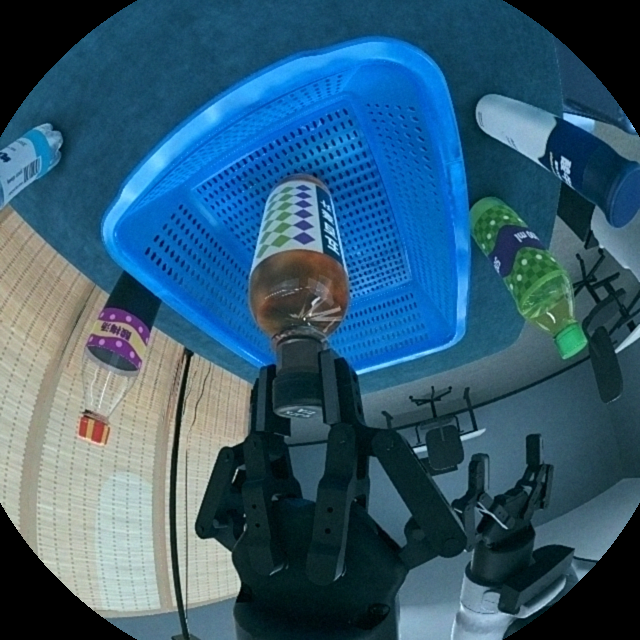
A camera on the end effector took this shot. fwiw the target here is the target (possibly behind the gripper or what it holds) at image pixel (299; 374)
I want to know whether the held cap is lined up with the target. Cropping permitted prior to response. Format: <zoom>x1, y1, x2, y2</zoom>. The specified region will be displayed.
<zoom>260, 330, 360, 430</zoom>
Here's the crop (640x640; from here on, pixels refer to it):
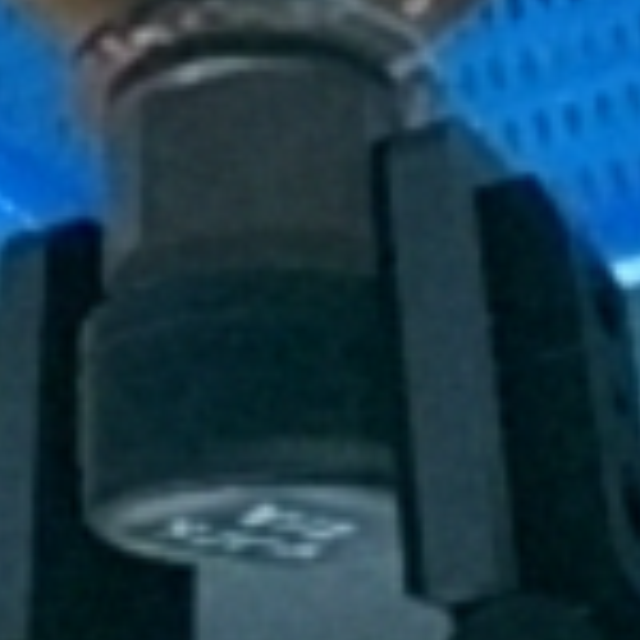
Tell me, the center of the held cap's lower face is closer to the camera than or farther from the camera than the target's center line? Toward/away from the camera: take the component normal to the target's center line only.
Farther
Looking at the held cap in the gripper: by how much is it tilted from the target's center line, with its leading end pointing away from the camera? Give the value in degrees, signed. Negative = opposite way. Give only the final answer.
-1.4
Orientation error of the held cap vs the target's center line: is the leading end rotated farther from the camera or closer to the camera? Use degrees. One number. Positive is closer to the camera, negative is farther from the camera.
+1.4
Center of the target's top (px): (255, 287)
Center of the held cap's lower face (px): (267, 337)
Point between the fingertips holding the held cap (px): (273, 286)
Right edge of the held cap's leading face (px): (451, 331)
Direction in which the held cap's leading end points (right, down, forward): [-0.06, -0.82, 0.57]
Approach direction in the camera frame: [-0.06, -0.80, 0.59]
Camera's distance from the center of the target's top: 13.1 cm
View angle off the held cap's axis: 68.9°
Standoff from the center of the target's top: 3.0 mm
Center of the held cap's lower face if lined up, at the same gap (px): (256, 321)
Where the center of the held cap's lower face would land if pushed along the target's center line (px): (266, 303)
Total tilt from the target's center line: 1.4°
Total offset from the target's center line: 3.4 mm
